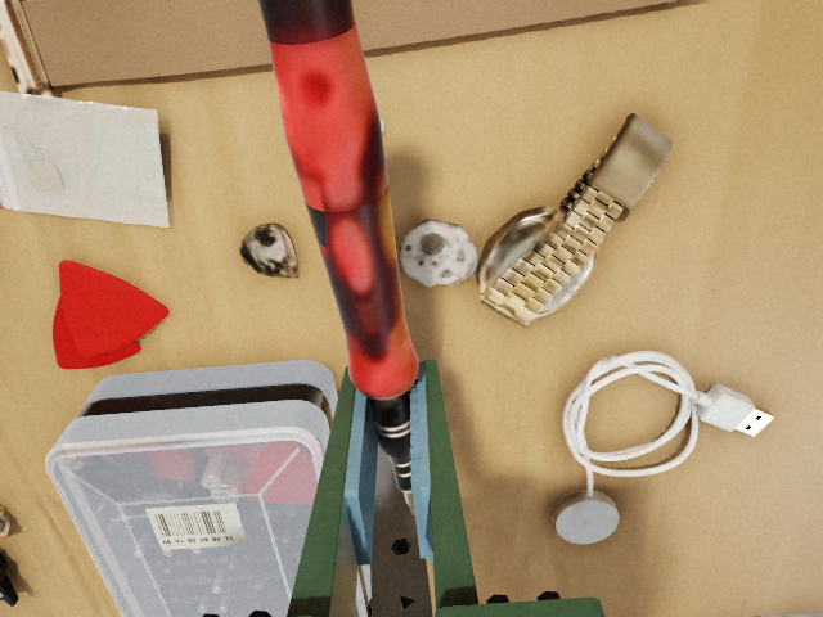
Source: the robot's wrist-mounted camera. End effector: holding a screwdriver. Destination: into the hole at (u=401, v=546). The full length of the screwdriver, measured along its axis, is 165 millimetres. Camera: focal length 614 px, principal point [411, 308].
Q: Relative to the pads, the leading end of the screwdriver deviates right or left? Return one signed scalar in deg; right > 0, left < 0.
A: +1.9
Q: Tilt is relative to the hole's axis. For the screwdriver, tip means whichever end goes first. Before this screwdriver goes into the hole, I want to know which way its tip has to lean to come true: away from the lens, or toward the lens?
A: Toward the lens
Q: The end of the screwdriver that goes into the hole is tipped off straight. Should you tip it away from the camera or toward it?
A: toward
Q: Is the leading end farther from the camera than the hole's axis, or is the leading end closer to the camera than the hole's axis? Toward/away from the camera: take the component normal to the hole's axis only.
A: Farther
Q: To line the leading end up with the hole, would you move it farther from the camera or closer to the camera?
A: Closer
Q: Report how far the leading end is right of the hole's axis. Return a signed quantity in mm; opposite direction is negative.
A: +6.6
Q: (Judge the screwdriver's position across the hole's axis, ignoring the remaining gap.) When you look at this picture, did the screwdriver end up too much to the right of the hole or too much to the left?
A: right
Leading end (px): [415, 516]
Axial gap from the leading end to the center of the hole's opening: 8.6 mm
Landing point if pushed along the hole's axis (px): [419, 534]
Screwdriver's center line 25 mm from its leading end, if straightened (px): [404, 458]
